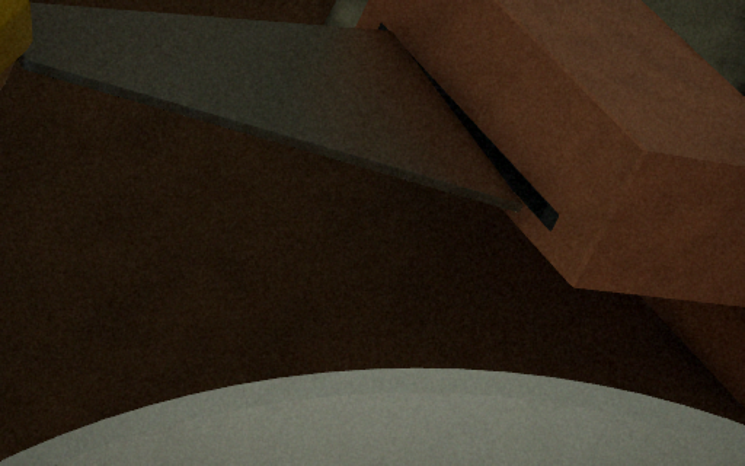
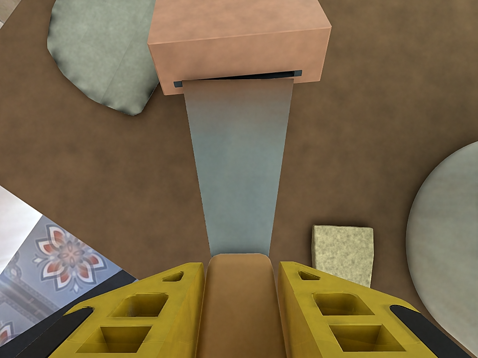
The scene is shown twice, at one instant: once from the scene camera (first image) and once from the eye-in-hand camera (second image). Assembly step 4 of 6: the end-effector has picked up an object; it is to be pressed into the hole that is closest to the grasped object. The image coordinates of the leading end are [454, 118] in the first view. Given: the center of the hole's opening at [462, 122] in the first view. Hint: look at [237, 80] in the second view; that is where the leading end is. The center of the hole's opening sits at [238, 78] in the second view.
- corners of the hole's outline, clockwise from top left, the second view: [180, 81], [294, 70], [294, 76], [182, 86]
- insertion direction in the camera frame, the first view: [0.78, 0.10, 0.62]
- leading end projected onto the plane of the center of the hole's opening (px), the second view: [237, 78]
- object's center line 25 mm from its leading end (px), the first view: [351, 99]
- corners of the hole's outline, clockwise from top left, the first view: [390, 33], [547, 203], [539, 218], [383, 47]
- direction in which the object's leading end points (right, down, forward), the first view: [0.81, 0.12, 0.57]
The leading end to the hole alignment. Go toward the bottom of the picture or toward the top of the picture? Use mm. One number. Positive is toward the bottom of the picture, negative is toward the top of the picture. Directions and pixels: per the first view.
1
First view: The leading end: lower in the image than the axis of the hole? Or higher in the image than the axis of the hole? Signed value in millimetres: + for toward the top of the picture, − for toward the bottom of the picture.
1
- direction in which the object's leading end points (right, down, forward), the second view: [-0.01, -0.82, 0.57]
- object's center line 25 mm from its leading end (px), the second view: [238, 111]
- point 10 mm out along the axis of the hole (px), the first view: [423, 116]
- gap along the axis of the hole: 2 mm
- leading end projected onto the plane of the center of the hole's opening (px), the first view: [462, 119]
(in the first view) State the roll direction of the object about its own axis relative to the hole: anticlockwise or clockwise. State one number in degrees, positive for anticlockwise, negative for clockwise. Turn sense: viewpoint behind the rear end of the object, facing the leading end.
-2
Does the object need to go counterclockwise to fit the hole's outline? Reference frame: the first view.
Yes
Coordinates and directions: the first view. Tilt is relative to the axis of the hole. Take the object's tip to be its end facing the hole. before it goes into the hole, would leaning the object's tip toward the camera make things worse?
yes
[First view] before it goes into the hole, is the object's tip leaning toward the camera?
yes
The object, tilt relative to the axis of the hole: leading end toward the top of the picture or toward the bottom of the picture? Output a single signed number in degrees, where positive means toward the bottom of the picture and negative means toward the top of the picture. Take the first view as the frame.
1
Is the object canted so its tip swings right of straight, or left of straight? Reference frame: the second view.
Right
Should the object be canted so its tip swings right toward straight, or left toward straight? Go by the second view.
Left
